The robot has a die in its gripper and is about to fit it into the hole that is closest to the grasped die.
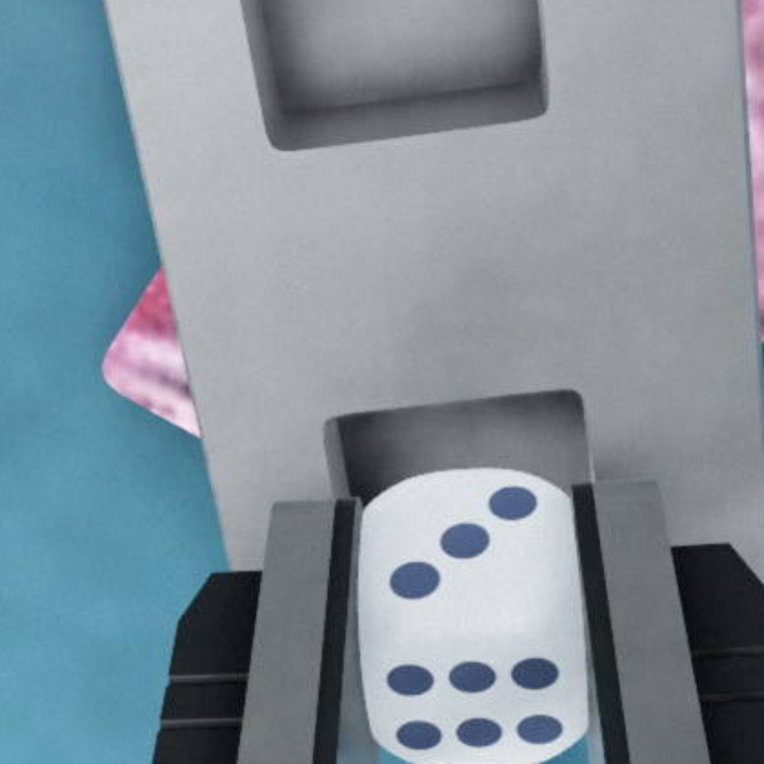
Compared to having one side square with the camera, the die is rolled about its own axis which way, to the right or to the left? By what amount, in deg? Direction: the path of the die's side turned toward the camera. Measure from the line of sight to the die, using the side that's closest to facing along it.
2° left
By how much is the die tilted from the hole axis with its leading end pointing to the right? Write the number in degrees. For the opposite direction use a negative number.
-1
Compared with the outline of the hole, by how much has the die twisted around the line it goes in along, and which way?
Clockwise, 2°.
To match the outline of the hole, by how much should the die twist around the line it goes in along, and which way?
Anticlockwise, 2°.
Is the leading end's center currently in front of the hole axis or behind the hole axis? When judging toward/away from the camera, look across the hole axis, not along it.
In front
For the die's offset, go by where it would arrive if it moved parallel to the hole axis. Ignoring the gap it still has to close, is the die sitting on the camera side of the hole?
Yes
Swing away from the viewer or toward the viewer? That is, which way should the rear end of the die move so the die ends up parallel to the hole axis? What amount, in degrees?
12° toward
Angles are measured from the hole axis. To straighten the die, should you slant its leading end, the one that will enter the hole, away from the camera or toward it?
away
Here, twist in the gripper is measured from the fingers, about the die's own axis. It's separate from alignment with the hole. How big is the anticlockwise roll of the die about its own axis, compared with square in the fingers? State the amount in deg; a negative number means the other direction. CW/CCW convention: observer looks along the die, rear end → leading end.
1
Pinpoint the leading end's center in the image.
x=469, y=538
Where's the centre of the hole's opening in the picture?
x=467, y=514
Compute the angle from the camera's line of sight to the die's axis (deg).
45
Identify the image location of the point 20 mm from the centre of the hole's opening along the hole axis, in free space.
x=471, y=648
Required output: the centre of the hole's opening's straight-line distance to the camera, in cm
15.0 cm
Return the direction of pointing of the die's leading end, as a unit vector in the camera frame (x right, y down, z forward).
[0.00, -0.60, 0.80]
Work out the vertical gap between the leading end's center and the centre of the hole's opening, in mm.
9
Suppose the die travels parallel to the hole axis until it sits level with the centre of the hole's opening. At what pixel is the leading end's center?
x=467, y=485
